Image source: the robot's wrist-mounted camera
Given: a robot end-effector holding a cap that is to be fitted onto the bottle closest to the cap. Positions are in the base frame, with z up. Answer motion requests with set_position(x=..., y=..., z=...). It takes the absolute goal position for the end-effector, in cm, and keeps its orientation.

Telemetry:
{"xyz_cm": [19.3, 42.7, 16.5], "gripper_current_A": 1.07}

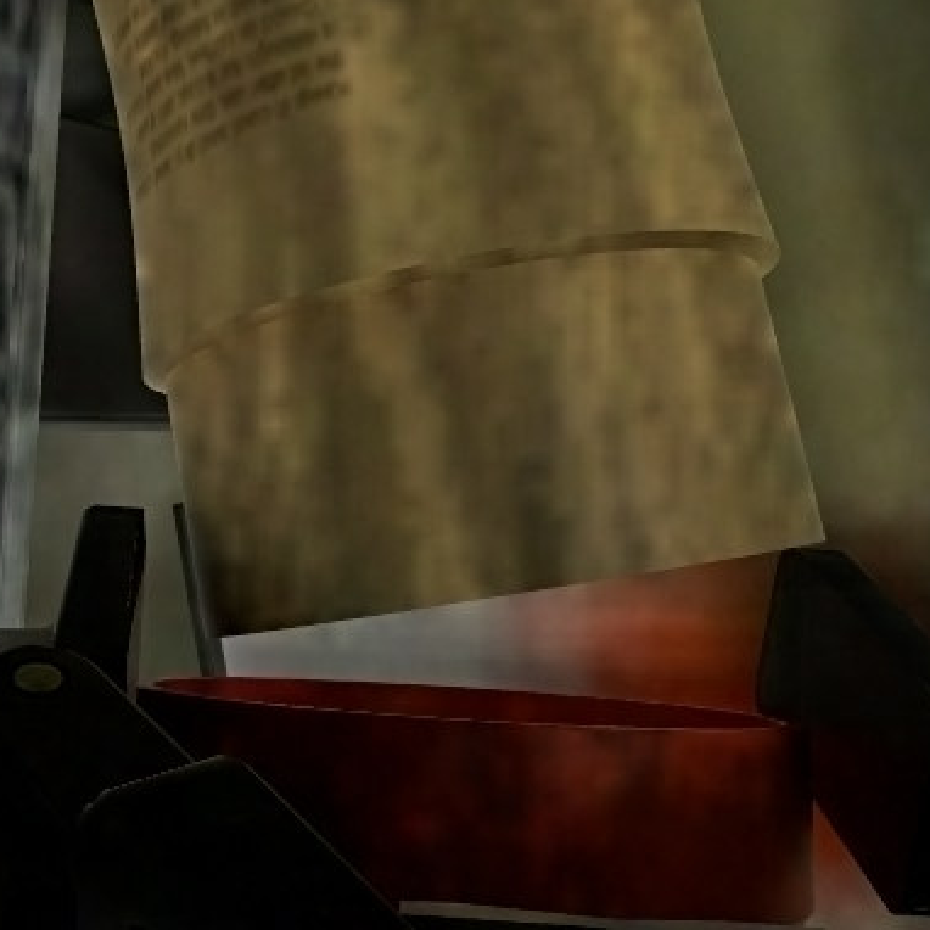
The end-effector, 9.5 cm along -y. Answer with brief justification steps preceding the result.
Now at [19.3, 42.7, 16.5]
Move by [0.0, -9.5, 0.0]
x: 19.3 + 0.0 = 19.3
y: 42.7 - 9.5 = 33.2
z: 16.5 + 0.0 = 16.5
Answer: set_position(x=19.3, y=33.2, z=16.5)
